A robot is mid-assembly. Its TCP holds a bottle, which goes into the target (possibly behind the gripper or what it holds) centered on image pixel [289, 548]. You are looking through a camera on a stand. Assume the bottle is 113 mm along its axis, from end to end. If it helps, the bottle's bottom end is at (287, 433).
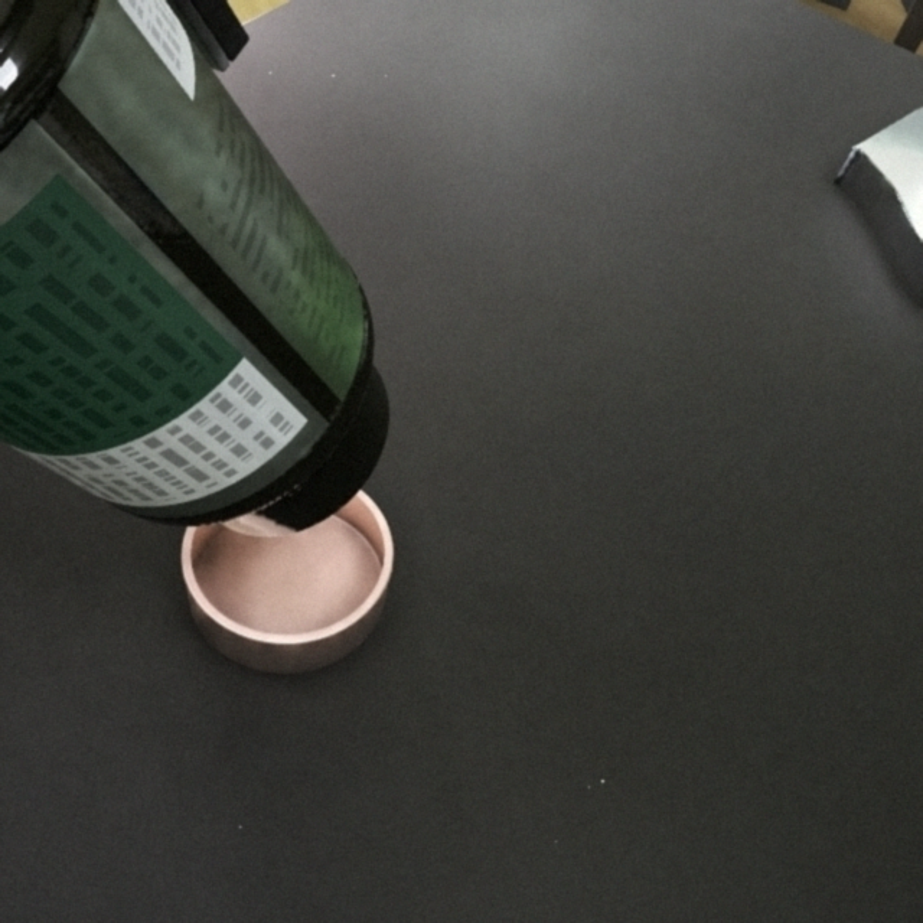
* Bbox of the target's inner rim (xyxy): [191, 472, 383, 633]
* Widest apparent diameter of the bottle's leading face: 221 px
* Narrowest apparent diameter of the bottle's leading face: 175 px
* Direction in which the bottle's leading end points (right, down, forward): [0.30, 0.40, 0.87]
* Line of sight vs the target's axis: 32 degrees

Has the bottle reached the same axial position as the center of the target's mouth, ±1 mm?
No
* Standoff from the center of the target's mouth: 47 mm
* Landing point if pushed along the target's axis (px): (287, 549)
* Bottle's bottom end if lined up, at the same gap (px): (289, 432)
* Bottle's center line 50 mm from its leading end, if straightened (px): (287, 254)

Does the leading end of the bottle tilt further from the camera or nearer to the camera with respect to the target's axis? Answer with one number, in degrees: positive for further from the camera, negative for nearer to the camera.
11

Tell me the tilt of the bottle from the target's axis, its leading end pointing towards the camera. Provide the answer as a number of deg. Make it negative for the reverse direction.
-11

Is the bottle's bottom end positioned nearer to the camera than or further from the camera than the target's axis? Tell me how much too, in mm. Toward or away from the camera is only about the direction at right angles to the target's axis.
0 mm

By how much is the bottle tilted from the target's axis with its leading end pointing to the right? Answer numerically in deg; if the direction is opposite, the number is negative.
27

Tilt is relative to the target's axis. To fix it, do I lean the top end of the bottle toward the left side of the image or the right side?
Right side
